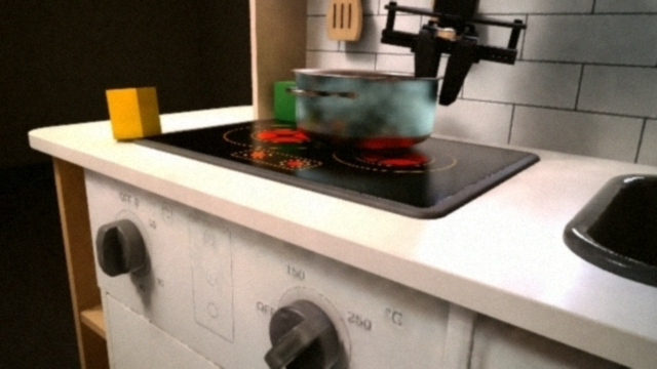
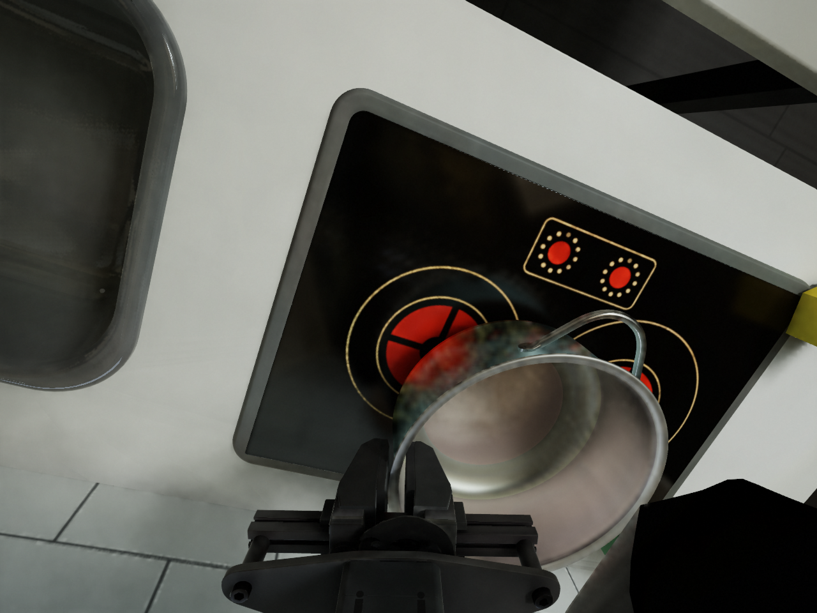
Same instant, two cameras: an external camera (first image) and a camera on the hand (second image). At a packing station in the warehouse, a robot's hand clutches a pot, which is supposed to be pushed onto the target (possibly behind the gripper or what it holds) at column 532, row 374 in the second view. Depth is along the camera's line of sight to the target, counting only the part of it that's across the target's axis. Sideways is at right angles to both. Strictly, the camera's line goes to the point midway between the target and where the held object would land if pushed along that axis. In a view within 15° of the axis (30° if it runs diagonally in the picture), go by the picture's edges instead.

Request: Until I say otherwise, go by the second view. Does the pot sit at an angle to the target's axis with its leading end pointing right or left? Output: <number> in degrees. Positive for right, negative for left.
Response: 1
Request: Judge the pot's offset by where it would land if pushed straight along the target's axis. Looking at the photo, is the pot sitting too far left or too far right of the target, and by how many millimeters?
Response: Too far left, 27.2 mm
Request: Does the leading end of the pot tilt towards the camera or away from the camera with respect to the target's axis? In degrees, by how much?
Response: Towards, 1 degree
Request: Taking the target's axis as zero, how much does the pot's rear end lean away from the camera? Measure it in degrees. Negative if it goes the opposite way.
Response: 1
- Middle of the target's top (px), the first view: (331, 145)
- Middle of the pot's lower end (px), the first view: (363, 138)
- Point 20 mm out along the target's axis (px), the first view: (332, 121)
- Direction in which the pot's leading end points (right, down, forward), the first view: [-0.04, 0.96, 0.27]
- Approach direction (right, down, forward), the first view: [-0.03, 0.96, 0.28]
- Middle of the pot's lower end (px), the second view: (493, 407)
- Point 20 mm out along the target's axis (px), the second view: (548, 395)
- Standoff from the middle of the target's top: 5.5 mm
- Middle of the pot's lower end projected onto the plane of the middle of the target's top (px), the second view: (490, 401)
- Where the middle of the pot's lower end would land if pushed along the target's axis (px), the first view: (362, 144)
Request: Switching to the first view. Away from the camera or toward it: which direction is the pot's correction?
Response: Toward the camera.
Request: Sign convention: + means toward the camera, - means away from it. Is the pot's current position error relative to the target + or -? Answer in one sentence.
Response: The error is -.
